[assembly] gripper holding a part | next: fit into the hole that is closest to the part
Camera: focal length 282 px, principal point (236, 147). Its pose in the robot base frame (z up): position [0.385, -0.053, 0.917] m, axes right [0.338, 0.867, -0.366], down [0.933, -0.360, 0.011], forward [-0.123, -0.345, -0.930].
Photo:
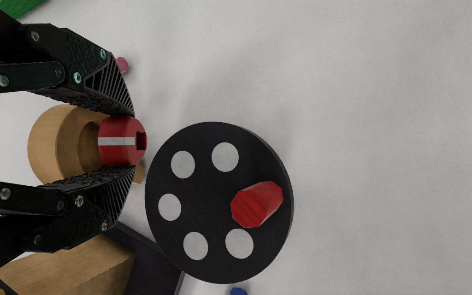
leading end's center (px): (110, 141)
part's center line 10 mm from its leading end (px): (124, 141)

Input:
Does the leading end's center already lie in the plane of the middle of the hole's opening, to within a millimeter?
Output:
no
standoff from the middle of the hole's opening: 13 mm
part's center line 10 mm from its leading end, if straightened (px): (122, 141)
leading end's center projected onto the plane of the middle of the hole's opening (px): (96, 141)

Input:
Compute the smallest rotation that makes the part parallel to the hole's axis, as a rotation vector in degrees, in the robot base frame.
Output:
[13, -5, 0]

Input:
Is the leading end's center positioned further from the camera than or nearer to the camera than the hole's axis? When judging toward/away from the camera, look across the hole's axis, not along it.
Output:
nearer

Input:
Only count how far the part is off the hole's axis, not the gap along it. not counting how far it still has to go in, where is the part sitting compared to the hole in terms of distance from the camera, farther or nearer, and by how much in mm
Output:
nearer, 3 mm

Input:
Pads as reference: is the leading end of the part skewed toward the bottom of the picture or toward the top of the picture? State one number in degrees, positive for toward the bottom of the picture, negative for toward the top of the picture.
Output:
0

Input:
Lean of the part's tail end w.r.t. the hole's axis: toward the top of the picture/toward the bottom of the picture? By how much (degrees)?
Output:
up, 1 degree

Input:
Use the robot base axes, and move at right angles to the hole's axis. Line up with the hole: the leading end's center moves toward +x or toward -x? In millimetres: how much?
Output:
+x, 5 mm

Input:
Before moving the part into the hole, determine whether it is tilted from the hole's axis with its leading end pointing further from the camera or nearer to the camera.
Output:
nearer

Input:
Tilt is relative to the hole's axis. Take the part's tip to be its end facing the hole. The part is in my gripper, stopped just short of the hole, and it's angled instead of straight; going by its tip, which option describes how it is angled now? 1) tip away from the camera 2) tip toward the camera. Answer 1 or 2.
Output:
2
